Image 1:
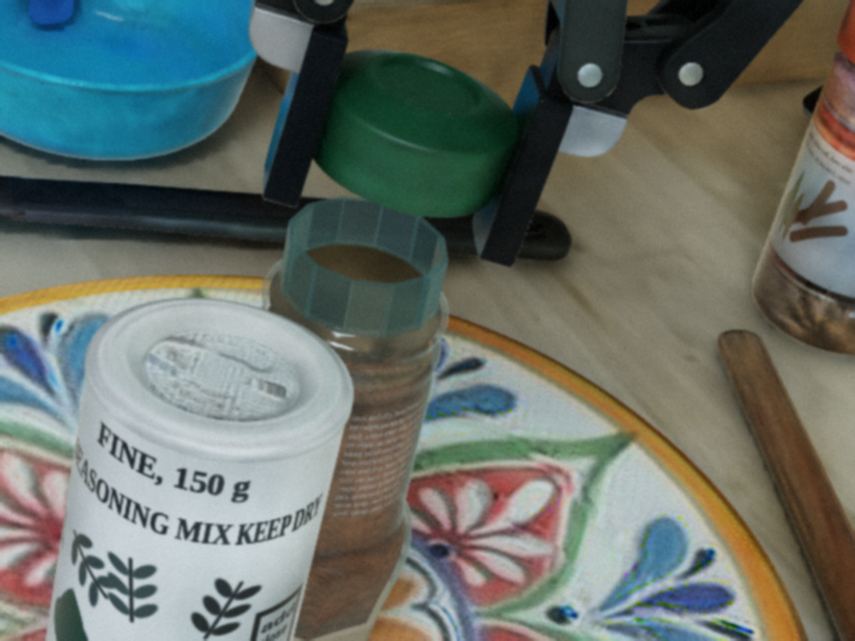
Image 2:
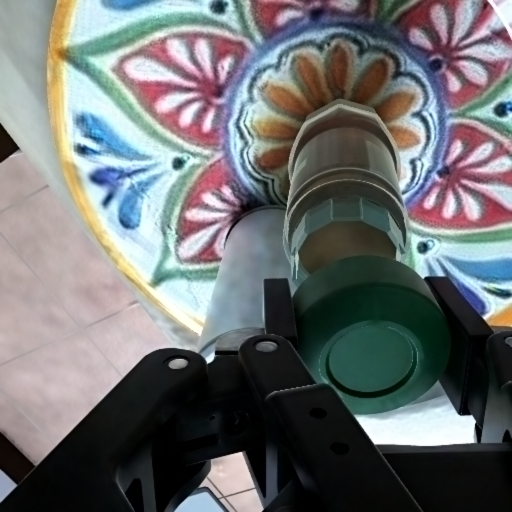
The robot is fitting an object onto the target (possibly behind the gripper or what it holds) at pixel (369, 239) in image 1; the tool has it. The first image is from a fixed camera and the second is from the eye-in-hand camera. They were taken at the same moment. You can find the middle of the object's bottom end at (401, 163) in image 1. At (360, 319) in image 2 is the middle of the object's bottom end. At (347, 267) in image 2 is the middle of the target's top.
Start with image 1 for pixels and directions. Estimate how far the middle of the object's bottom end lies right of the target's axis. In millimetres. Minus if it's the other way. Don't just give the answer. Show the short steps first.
Leading end at (401, 163), target at (369, 239)
Gap along the axis ≈ 21.3 mm
Pushed straight on, it lands at (382, 249)
Its miss has a component of 15.5 px right
Scale that way ≈ 4.74 px/mm
Offset = 15.5 / 4.74 = 3.3 mm
Answer: 3.3

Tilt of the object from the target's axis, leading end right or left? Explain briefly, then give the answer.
Leading end at (401, 163)
10 mm back along its center line: (415, 121)
If it were straight, that would be at (410, 121)
The difference has a component of 5.0 px right
At about 4.97 px/mm, that's 5.0 / 4.97 = 1.0 mm
Its back end leans asin(1.0 / 10) = 6° that way, so its leading end points left
Answer: left

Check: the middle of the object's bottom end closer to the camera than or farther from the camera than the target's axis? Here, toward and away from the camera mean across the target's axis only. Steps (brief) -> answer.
Image 1: leading end at (401, 163), target at (369, 239)
Image 2: leading end at (360, 319), target at (347, 267)
Let g be the gap along the axis, d the offset away from image 1's camera, and s the offset to the right in image 1
s ≈ 3.3 mm
In image 1 it looks 16.5 mm out along the axis: 0.84 g + 0.54 d = 16.5
In image 2 it looks 14.1 mm out along the axis: 0.53 g - 0.83 d + 0.18 s = 14.1
Solving: g = 21.3 mm, d = -2.6 mm
Answer: closer

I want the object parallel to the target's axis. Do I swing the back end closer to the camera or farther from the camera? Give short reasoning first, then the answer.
Leading end at (401, 163)
10 mm back along its center line: (415, 121)
If it were straight, that would be at (410, 121)
The difference has a component of 1.1 px farther from the camera
At about 2.4 px/mm, that's 1.1 / 2.4 = 0.5 mm
Its back end leans asin(0.5 / 10) = 3° that way, so its leading end points closer to the camera
Answer: closer
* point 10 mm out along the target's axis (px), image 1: (377, 200)
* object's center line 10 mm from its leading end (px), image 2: (365, 341)
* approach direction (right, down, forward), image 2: [0.11, -0.51, 0.85]
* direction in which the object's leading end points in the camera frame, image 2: [0.00, -0.48, 0.88]
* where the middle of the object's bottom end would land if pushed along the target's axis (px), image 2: (356, 276)

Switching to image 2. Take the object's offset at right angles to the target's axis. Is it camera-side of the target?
No.

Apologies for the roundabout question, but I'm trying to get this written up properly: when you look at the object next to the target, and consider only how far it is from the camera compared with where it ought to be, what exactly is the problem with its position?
It's too far from the camera
